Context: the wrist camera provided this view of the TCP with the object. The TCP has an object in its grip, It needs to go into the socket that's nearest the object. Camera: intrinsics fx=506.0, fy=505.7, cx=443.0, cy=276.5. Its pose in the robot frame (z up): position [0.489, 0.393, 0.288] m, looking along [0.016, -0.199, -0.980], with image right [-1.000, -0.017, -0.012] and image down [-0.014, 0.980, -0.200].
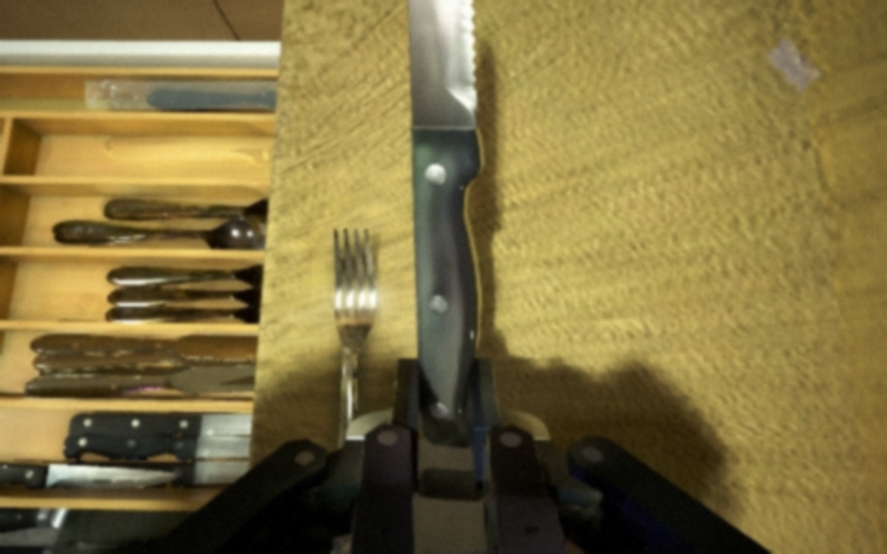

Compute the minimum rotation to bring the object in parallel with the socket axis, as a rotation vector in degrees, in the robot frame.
[1, 1, 1]
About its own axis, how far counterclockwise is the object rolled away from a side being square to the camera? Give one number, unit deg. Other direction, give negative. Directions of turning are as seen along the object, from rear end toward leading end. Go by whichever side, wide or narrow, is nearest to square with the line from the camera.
-9
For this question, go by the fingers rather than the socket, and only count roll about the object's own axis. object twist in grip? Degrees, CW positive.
+11°
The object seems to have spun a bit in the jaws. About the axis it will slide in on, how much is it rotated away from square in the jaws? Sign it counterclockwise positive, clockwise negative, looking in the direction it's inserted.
-11°
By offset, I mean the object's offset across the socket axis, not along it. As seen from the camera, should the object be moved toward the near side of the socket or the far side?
far
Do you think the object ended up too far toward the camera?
Yes
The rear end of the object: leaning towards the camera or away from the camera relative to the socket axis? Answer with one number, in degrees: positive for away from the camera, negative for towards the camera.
-1
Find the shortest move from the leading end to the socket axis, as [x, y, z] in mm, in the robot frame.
[0.9, -3.8, -5.7]
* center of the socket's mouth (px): [451, 484]
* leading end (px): [452, 439]
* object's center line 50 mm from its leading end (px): [451, 313]
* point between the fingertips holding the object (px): [444, 383]
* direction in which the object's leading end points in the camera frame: [0.01, 0.92, 0.39]
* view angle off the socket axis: 45°
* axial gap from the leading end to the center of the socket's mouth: 27 mm
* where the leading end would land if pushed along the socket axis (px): [454, 498]
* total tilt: 1°
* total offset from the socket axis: 7 mm
